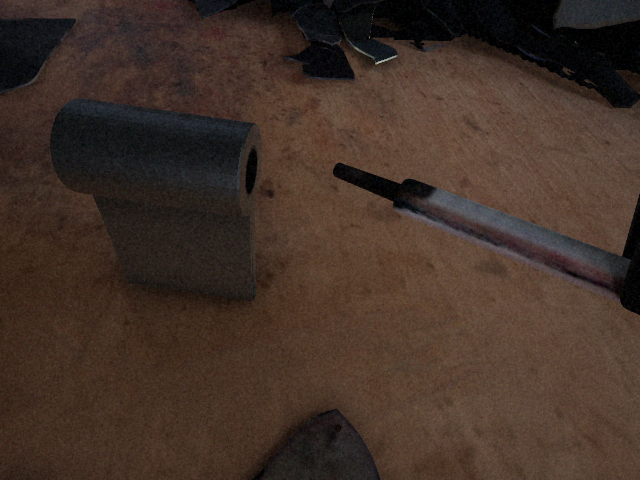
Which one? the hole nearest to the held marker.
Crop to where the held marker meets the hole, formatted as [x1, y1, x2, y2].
[200, 50, 460, 310]
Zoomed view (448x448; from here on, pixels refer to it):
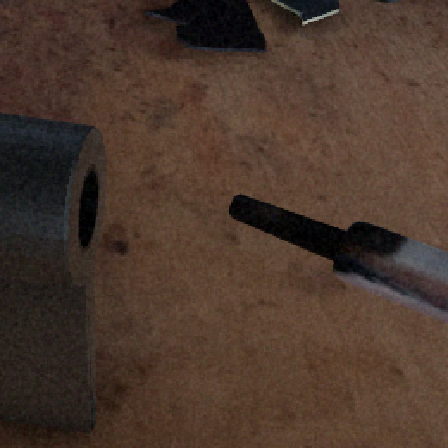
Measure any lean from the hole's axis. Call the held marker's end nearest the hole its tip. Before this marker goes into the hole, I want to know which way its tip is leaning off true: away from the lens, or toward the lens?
Away from the lens
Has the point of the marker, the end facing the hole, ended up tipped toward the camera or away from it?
Away from it
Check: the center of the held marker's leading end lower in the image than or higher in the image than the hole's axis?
Higher
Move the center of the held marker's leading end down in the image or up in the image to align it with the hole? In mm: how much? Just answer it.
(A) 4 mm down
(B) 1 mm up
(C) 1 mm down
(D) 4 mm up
A
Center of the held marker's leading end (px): (233, 204)
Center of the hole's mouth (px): (89, 209)
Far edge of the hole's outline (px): (97, 209)
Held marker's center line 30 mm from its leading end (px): (418, 276)
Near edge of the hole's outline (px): (79, 208)
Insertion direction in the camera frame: [-0.99, -0.15, 0.02]
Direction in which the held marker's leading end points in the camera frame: [-0.87, -0.40, 0.30]
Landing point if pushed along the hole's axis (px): (91, 184)
